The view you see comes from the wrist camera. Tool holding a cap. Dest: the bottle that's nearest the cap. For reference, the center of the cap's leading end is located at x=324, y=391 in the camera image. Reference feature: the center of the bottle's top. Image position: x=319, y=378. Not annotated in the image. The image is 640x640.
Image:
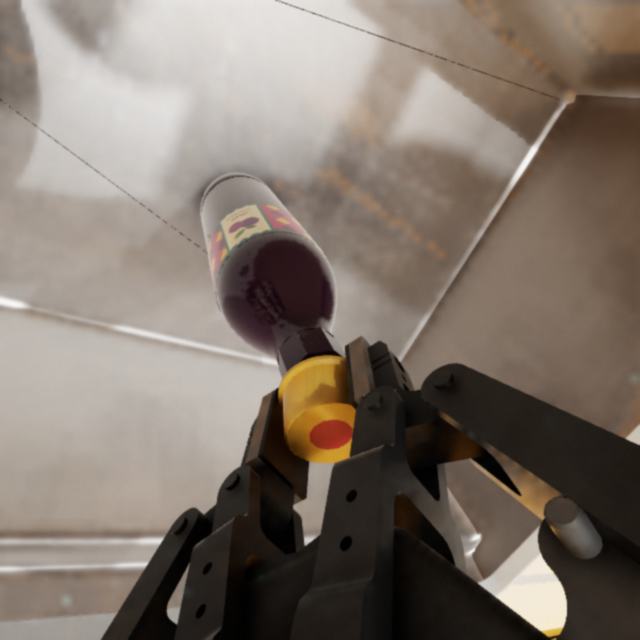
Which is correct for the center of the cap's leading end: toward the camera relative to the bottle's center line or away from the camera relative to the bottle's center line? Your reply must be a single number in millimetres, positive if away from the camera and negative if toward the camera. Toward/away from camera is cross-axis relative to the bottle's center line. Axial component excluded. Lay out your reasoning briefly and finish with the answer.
Leading end at x=324, y=391, bottle at x=319, y=378
Gap along the axis ≈ 7.1 mm
Pushed straight on, it lands at x=318, y=379
Its miss has a component of 0.1 px away from the camera
Scale that way ≈ 1.97 px/mm
Offset = 0.1 / 1.97 = 0.1 mm
=> 0.1
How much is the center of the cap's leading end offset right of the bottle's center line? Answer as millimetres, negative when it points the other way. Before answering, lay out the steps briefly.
Leading end at x=324, y=391, bottle at x=319, y=378
Gap along the axis ≈ 7.1 mm
Pushed straight on, it lands at x=318, y=379
Its miss has a component of 1.3 px left
Scale that way ≈ 2.67 px/mm
Offset = 1.3 / 2.67 = 0.5 mm
=> -0.5
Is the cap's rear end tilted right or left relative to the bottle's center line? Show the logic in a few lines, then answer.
Leading end at x=324, y=391
10 mm back along its center line: x=327, y=411
If it were straight, that would be at x=333, y=410
The difference has a component of 5.8 px left
At about 2.95 px/mm, that's 5.8 / 2.95 = 2.0 mm
Its rear end leans asin(2.0 / 10) = 12° that way, so its leading end points right
=> left
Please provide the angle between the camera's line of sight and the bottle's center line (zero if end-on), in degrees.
43°
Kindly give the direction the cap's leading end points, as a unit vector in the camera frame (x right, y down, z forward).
[-0.10, -0.55, 0.83]
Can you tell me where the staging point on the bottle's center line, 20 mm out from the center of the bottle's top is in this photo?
x=337, y=415
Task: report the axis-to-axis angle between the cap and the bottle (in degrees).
12°
